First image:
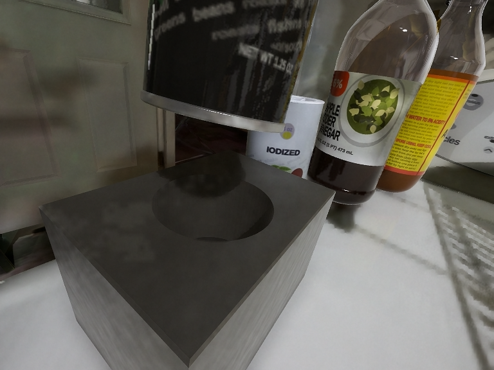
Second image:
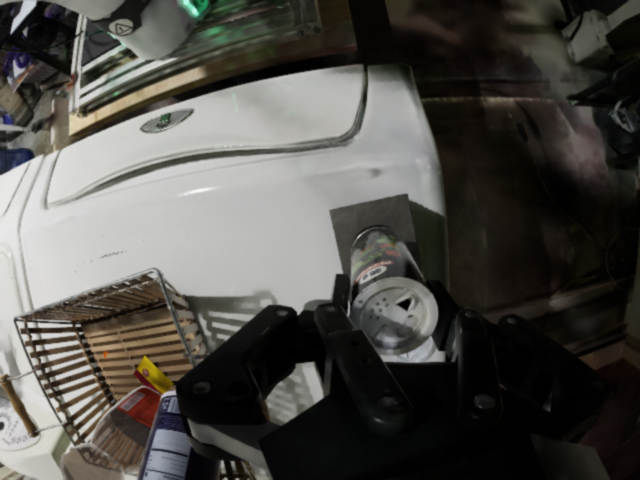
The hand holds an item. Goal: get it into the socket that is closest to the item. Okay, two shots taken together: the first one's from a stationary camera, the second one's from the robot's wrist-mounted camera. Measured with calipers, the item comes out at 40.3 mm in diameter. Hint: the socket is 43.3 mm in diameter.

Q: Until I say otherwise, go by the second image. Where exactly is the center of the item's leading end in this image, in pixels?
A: [379, 254]
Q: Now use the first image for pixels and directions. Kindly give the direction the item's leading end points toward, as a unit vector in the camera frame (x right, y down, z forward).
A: [-0.23, 0.91, 0.34]
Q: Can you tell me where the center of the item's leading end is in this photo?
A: [216, 115]
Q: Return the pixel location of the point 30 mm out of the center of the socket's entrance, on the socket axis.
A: [223, 117]
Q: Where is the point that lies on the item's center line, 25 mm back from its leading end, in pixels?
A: [233, 15]
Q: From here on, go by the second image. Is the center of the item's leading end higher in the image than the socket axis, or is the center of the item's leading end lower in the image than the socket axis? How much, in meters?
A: Higher, 0.003 m
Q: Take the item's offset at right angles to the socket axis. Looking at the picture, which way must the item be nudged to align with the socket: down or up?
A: Down
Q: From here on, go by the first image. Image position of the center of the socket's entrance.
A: [215, 200]
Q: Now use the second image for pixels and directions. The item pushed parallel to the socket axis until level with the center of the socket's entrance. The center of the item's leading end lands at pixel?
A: [377, 247]
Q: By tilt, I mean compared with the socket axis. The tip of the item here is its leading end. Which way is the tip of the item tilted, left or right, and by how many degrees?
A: Left, 2 degrees
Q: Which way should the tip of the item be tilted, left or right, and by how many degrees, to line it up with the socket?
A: Right, 2 degrees
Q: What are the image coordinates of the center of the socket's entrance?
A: [377, 251]
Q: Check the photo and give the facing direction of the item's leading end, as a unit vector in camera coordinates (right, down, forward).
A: [0.10, -0.27, 0.96]
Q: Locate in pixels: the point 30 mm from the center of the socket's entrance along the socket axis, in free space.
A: [379, 258]
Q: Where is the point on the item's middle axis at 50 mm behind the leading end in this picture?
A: [385, 282]
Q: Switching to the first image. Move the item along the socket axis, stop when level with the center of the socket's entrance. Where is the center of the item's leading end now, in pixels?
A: [209, 203]
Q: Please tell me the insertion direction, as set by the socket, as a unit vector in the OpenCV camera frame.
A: [-0.14, 0.88, 0.46]
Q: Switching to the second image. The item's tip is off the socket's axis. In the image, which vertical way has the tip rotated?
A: Up
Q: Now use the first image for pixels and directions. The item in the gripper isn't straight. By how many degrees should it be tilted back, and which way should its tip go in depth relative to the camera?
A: 7°, tip away from the camera
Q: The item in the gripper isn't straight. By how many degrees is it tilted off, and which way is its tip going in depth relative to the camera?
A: 7°, tip toward the camera
